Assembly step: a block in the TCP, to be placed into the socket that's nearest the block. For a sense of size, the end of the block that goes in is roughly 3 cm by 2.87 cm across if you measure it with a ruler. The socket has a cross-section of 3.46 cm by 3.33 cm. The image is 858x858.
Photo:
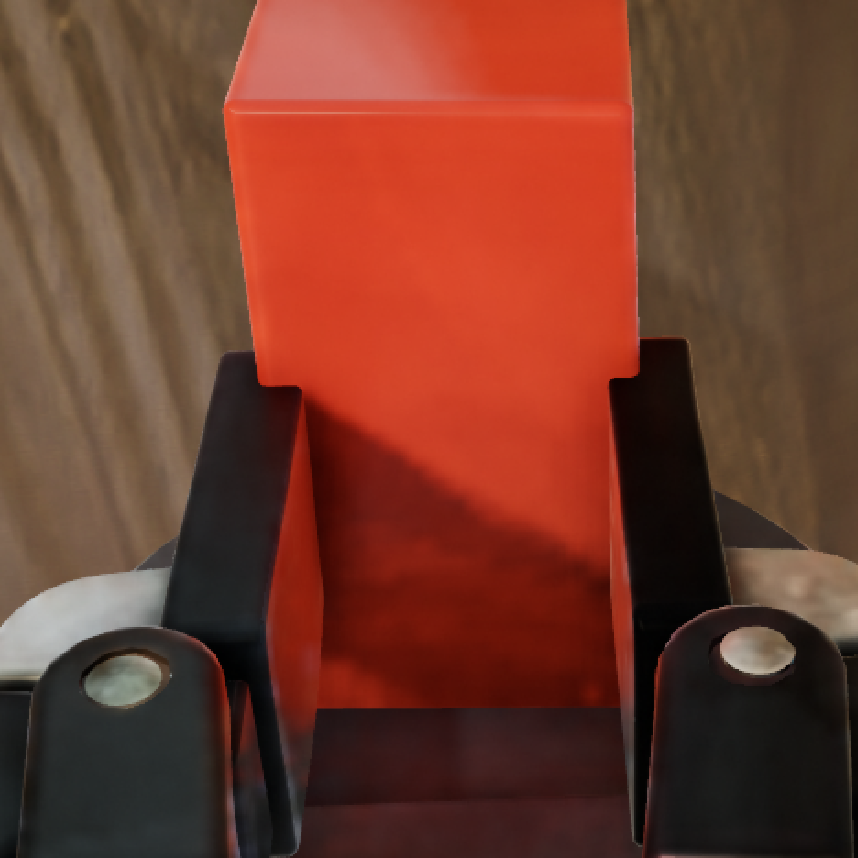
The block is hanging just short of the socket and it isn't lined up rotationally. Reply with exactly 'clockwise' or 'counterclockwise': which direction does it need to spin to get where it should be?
counterclockwise
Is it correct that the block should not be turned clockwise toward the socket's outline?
Yes
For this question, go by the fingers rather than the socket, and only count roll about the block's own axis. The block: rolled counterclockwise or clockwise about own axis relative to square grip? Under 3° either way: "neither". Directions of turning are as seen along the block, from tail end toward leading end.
neither
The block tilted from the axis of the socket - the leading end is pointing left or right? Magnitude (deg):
Right, 1°
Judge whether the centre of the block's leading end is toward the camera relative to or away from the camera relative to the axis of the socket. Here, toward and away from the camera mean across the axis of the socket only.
Away
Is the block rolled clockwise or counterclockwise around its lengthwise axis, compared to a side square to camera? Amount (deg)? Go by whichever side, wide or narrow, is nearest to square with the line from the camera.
Clockwise, 3°
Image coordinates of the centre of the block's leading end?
[478, 608]
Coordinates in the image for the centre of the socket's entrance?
[481, 670]
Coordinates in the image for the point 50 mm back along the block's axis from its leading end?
[465, 106]
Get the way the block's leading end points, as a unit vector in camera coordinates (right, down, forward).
[-0.02, 0.86, 0.52]
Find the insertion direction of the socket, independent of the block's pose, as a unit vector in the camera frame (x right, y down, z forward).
[-0.03, 0.86, 0.51]
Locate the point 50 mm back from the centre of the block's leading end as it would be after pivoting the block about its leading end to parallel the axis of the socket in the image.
[472, 105]
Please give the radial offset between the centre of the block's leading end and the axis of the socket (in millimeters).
4.9 mm
